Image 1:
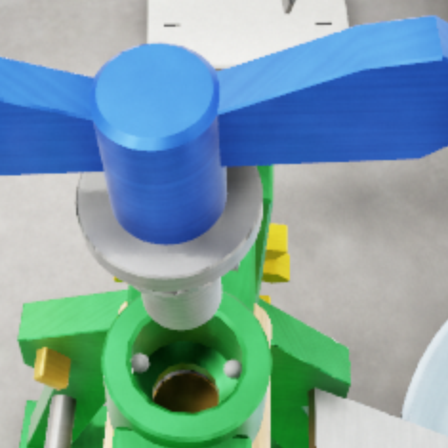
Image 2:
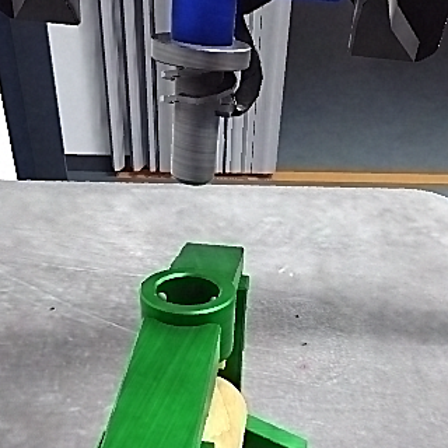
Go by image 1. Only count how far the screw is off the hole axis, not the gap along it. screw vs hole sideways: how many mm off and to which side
0.9 mm, left

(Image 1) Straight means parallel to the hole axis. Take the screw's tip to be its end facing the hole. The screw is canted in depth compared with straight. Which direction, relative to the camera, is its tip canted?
Away from the camera

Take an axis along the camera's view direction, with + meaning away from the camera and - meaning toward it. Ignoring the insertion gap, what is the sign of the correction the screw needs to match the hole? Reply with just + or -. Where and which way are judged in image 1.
+

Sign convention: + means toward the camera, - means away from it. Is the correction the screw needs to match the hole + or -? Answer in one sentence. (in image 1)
The correction is -.

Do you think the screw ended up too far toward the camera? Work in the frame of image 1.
Yes

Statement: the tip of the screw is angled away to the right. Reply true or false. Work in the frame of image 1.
true

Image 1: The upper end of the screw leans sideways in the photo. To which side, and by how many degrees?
Left, 4°

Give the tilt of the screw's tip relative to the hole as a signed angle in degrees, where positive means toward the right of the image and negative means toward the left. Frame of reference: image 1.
+4°
